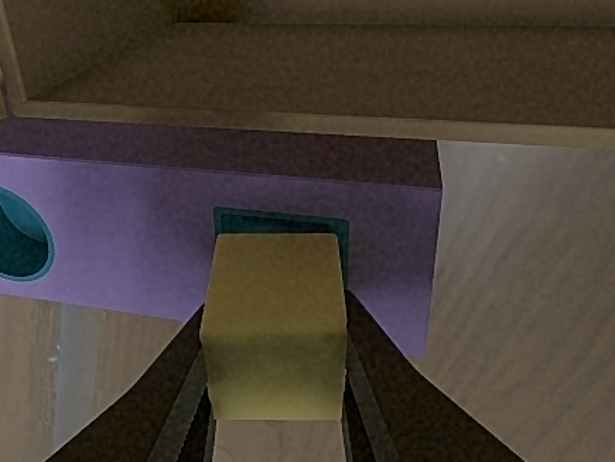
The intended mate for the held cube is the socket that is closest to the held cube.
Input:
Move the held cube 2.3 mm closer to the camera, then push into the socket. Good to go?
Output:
No. That move goes the wrong way. Tilt the held cube's rear end 12.9° left and 2.8° closer to the camera, pivoting on its leading end. Move the held cube 2.3 mm farther from the camera. Then push it straight in.
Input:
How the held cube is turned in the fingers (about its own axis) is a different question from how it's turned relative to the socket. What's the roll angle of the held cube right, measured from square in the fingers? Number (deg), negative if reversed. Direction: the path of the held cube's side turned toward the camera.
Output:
0.2
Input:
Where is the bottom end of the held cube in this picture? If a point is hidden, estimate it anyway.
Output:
[278, 275]
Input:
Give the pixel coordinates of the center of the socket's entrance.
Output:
[281, 269]
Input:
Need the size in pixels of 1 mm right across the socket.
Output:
4.2
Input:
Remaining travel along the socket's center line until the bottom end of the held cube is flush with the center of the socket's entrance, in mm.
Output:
4.8 mm
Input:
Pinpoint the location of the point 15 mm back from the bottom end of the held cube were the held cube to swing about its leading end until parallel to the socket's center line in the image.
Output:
[261, 324]
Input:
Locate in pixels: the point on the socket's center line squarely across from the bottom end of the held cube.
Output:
[276, 282]
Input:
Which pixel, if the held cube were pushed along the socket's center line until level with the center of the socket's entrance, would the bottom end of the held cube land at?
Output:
[282, 261]
